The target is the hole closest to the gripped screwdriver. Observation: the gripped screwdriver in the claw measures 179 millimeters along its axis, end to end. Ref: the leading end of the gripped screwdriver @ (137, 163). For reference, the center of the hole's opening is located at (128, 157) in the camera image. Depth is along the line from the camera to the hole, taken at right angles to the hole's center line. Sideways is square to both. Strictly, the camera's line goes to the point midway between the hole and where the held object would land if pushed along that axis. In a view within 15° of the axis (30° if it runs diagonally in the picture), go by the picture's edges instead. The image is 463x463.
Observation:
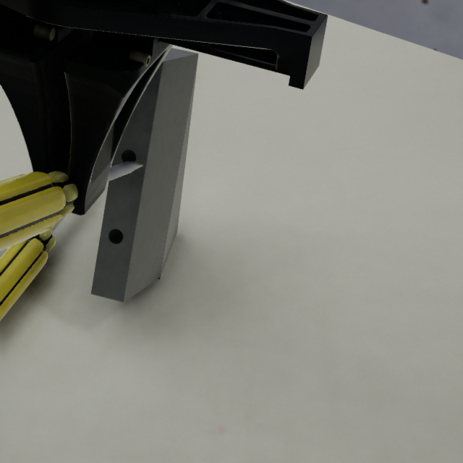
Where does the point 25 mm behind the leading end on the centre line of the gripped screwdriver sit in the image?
(117, 171)

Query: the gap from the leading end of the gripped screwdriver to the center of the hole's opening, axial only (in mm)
8.8

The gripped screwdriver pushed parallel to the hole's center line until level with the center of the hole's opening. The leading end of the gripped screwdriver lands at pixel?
(143, 161)

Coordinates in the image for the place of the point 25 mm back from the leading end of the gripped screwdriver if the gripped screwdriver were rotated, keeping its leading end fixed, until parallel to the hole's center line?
(117, 172)

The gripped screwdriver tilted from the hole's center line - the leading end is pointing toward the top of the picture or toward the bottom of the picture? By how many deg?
1° down

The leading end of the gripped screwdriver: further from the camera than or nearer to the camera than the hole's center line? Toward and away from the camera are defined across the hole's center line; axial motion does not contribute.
Nearer

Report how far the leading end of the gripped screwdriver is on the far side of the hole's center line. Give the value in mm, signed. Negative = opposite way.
-5.7

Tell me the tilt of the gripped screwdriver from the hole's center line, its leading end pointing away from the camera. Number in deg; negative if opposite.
1
